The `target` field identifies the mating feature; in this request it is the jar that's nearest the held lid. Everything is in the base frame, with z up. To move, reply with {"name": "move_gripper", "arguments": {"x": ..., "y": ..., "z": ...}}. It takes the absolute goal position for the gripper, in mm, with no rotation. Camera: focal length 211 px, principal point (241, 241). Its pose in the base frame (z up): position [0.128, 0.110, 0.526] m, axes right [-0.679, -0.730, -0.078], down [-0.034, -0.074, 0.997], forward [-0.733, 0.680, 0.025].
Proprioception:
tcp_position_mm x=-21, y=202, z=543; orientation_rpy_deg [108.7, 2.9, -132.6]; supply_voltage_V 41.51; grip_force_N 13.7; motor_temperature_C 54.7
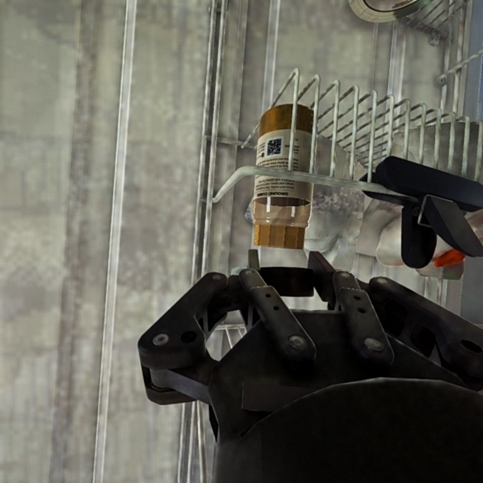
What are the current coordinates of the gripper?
x=-21, y=202, z=543
